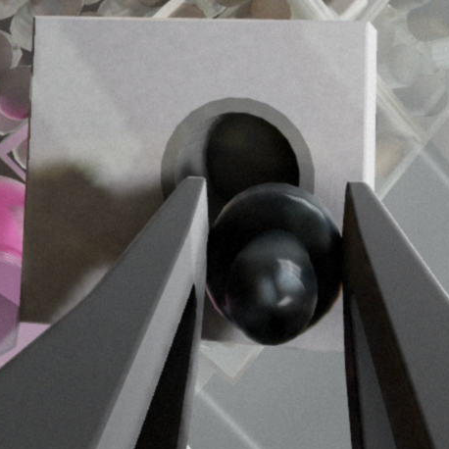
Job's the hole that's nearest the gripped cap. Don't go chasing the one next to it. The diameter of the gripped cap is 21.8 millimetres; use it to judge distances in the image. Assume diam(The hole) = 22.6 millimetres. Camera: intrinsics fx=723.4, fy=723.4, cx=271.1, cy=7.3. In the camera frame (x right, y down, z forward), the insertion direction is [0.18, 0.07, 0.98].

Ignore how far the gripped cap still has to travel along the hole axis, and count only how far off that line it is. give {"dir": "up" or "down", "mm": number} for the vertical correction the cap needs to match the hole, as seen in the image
{"dir": "up", "mm": 10.9}
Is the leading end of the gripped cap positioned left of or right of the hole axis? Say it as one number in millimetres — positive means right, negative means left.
7.8
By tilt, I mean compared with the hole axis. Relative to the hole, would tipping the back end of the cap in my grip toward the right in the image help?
No
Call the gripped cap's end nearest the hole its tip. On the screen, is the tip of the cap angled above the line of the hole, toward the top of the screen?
No
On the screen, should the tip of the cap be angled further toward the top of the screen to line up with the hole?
Yes
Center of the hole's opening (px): x=236, y=176
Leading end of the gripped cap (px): x=275, y=248
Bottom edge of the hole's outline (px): x=235, y=242
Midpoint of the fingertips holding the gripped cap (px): x=275, y=210
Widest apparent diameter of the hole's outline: 131 px
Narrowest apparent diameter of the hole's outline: 124 px
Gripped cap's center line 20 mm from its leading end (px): x=272, y=277
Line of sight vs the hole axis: 16°
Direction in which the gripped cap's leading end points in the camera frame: [0.02, 0.13, 0.99]
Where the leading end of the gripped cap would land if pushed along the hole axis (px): x=279, y=242
